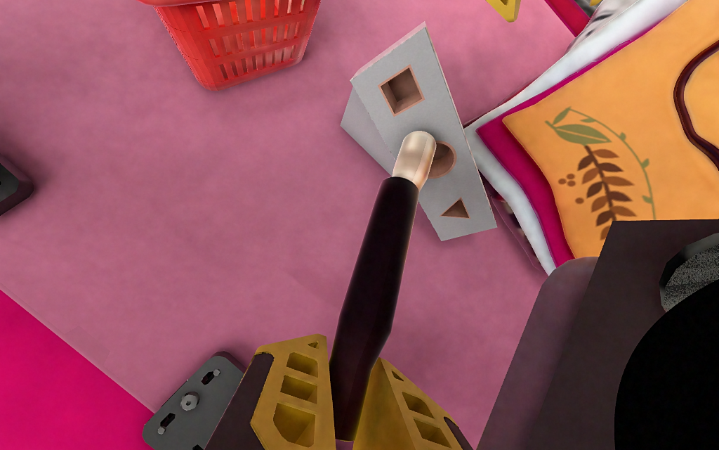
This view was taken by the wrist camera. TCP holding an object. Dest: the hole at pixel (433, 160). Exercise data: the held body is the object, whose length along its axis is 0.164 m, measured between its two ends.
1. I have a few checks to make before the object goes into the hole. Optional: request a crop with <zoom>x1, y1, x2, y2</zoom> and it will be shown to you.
<zoom>300, 40, 530, 270</zoom>
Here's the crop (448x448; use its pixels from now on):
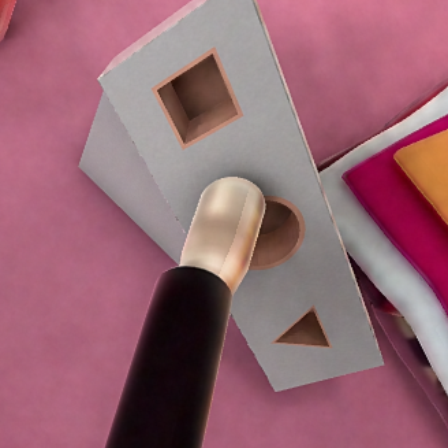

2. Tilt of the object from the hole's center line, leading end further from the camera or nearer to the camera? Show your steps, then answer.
If it were straight, the object would be seen about 26° from end-on
It's seen about 38° from end-on
Its rear end leans 38 - 26 = 12° further from the camera, so its leading end points nearer to the camera
Final answer: Nearer

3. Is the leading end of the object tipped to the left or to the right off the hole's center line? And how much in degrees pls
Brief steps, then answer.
Leading end at (232, 202)
50 mm back along its center line: (206, 307)
If it were straight, that would be at (231, 282)
The difference has a component of 27.0 px to the left
At about 3.45 px/mm, that's 27.0 / 3.45 = 7.8 mm
Its rear end leans asin(7.8 / 50) = 9° that way, so its leading end points to the right
Final answer: Right, 9°

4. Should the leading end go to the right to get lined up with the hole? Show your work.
Leading end at (232, 202), hole at (259, 235)
Gap along the axis ≈ 4.9 mm
Pushed straight in, it lands at (232, 196)
Its miss has a component of 26.4 px to the left
Scale that way ≈ 2.76 px/mm
Offset = 26.4 / 2.76 = 9.6 mm
Final answer: Yes

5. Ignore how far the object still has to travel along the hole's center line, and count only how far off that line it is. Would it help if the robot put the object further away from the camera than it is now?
Yes

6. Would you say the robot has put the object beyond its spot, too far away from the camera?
No

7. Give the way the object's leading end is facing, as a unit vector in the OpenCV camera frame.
[0.29, -0.81, 0.51]
